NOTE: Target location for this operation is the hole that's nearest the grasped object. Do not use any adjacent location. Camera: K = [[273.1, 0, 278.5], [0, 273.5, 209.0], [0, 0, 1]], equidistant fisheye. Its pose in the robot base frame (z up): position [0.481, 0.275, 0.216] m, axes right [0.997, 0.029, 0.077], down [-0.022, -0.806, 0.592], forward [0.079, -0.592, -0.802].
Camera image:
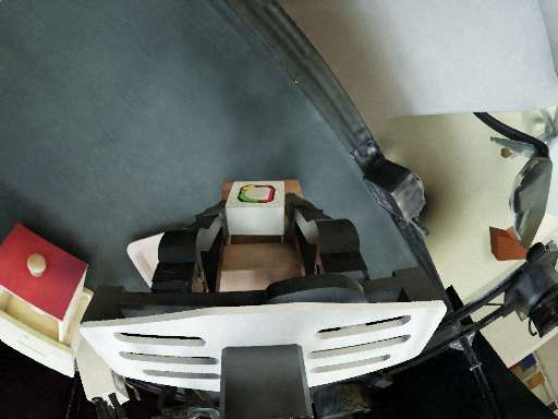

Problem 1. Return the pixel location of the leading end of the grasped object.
(258, 220)
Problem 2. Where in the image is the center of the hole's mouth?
(255, 225)
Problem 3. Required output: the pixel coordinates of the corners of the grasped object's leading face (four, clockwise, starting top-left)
(236, 206), (284, 206), (284, 235), (228, 235)
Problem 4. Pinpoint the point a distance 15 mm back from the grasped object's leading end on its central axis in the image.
(257, 201)
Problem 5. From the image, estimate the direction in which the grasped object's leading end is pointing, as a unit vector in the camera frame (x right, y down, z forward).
[0.01, 0.86, 0.51]
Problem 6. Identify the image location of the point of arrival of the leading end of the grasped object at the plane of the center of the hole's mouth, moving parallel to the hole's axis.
(258, 225)
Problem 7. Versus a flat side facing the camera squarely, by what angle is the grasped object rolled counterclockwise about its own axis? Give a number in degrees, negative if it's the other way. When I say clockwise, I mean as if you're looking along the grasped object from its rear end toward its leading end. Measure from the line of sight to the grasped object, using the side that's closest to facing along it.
-6
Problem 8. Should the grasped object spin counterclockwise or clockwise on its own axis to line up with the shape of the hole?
counterclockwise
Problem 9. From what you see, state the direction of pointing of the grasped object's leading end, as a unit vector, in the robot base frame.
[0.03, -0.99, 0.10]
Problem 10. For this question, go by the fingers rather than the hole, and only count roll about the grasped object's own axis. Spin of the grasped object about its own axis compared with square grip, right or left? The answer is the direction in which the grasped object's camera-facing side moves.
left
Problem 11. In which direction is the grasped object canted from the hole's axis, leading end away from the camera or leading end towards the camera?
towards
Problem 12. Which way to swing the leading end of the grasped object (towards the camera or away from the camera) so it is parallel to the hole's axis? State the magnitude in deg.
6 deg away
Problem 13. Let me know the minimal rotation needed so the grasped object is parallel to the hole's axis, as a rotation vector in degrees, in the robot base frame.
[6, 0, 0]
